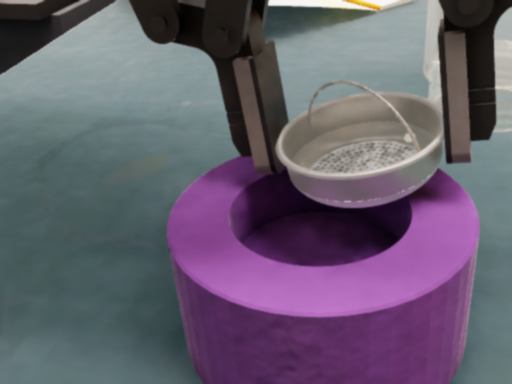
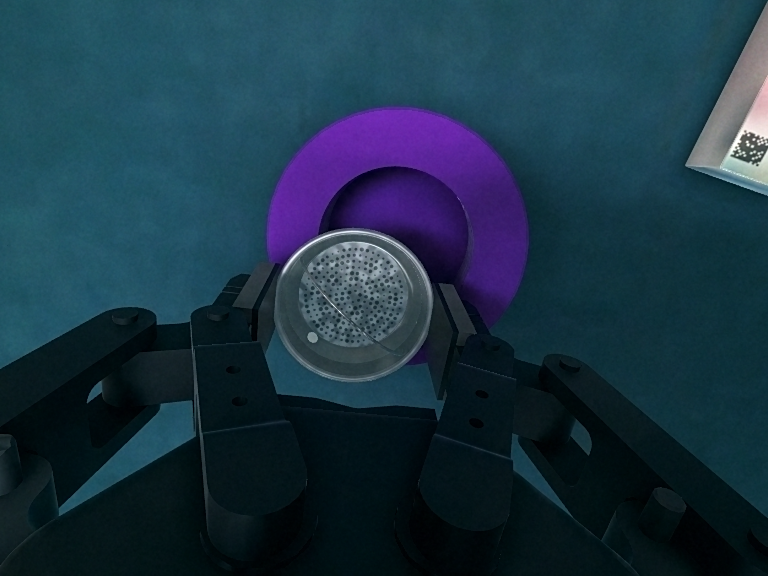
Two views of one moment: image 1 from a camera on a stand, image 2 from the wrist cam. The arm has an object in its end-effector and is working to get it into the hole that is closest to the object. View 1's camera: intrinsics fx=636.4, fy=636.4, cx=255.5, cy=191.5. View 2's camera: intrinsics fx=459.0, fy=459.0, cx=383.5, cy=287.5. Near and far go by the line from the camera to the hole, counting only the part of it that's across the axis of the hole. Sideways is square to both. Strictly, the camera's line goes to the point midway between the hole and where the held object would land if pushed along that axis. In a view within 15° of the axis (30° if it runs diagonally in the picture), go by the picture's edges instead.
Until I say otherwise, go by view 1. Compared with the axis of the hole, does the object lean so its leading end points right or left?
right
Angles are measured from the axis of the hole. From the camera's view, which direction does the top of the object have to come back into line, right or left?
Right
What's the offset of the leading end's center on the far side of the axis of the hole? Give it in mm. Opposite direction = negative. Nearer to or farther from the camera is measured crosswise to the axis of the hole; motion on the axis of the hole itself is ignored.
16.9
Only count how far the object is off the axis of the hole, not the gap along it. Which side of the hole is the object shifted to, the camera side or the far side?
The far side, 16.9 mm.
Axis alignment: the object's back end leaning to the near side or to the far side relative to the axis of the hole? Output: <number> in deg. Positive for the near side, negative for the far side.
1.5
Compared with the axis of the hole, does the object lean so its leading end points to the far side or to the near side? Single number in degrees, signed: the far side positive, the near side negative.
1.5
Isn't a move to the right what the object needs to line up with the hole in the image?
No
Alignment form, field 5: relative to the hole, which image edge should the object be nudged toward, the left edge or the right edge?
Left edge
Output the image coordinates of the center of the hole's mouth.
(318, 209)
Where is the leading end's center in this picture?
(365, 172)
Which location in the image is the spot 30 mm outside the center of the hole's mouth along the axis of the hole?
(315, 117)
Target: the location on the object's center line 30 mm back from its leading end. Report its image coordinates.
(351, 84)
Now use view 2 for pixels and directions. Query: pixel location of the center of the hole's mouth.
(394, 247)
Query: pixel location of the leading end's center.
(353, 295)
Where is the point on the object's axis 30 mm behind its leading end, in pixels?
(354, 324)
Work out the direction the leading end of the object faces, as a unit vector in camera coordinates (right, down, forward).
[-0.07, -0.26, 0.96]
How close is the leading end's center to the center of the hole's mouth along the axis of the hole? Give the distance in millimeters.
2.9 mm
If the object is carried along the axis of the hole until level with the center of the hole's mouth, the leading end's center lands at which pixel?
(355, 293)
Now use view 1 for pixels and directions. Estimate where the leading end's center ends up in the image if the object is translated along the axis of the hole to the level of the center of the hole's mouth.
(365, 180)
